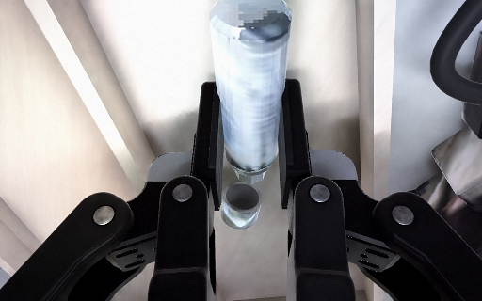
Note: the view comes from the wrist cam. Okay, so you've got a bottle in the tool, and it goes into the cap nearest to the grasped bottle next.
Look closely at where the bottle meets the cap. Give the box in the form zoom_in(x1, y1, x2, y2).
zoom_in(180, 50, 350, 220)
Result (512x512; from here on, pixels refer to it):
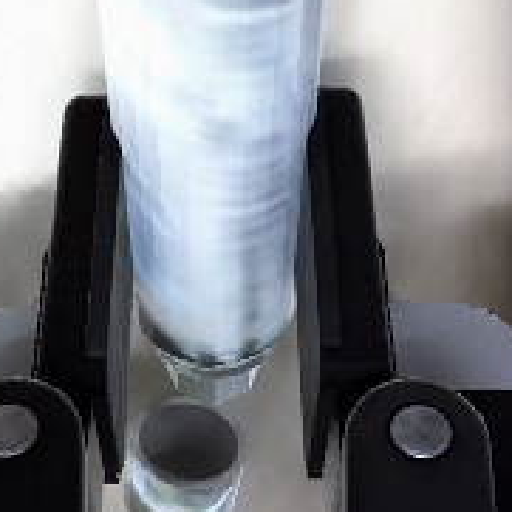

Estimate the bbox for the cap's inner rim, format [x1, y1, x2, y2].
[139, 403, 238, 481]

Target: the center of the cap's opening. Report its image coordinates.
[188, 441]

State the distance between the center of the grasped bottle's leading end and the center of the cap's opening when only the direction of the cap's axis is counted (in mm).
13.4

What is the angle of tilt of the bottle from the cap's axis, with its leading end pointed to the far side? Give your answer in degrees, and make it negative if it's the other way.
+13

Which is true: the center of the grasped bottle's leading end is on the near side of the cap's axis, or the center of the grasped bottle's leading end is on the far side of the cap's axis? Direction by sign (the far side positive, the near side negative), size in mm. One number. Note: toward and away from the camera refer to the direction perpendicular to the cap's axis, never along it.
+3.5

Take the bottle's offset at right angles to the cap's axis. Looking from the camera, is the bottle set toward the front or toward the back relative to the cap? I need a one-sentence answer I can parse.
It is set toward the back.

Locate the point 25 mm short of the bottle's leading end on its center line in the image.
[212, 253]

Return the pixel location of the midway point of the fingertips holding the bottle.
[213, 151]

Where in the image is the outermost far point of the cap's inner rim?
[196, 404]

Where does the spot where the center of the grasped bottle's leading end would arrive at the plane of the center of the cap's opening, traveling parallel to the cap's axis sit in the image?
[199, 425]

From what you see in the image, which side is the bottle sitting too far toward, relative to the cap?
The right

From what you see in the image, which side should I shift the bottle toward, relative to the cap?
The left

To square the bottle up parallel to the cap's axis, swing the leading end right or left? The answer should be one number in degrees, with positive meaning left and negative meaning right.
+7

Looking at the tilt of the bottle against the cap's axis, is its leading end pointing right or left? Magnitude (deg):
7° right

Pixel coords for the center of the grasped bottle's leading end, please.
[212, 363]

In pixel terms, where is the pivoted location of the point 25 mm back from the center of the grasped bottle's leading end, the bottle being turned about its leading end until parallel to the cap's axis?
[242, 227]
